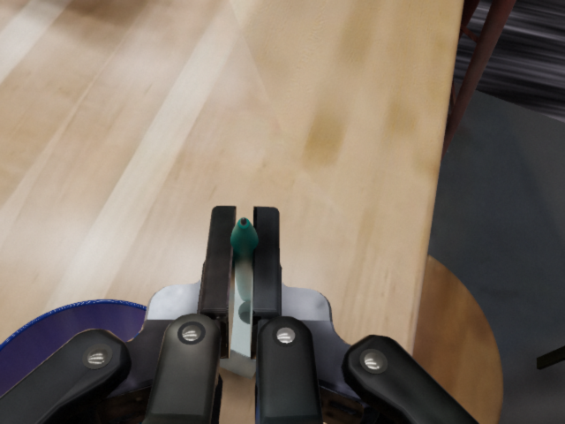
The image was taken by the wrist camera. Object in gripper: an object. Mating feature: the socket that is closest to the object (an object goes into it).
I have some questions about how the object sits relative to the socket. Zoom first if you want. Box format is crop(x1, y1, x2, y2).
crop(200, 240, 300, 340)
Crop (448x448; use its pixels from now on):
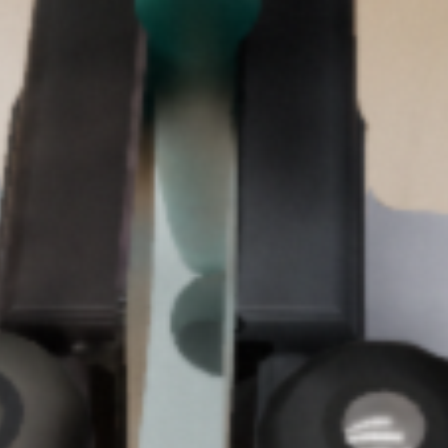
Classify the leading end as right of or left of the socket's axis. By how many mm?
Left, 4.5 mm
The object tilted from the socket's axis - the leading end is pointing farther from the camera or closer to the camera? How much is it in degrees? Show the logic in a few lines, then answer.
Leading end at (206, 249)
50 mm back along its center line: (204, 182)
If it were straight, that would be at (267, 45)
The difference has a component of 139.7 px closer to the camera
At about 10.07 px/mm, that's 139.7 / 10.07 = 13.9 mm
Its upper end leans asin(13.9 / 50) = 16° that way, so its leading end points farther from the camera
=> Farther, 16°
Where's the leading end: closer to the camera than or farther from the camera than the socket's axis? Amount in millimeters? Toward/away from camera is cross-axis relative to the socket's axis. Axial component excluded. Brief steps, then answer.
Leading end at (206, 249), socket at (225, 323)
Gap along the axis ≈ 8.7 mm
Pushed straight in, it lands at (197, 277)
Its miss has a component of 34.7 px farther from the camera
Scale that way ≈ 8.45 px/mm
Offset = 34.7 / 8.45 = 4.1 mm
=> Farther, 4.1 mm
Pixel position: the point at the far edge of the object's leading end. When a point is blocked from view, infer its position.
(214, 222)
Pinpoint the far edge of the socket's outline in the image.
(241, 273)
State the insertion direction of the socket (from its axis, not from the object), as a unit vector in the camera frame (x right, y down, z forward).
[-0.17, 0.51, 0.84]
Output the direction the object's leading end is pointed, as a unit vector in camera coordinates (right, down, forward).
[-0.06, 0.28, 0.96]
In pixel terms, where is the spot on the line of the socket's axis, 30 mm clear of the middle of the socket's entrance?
(260, 220)
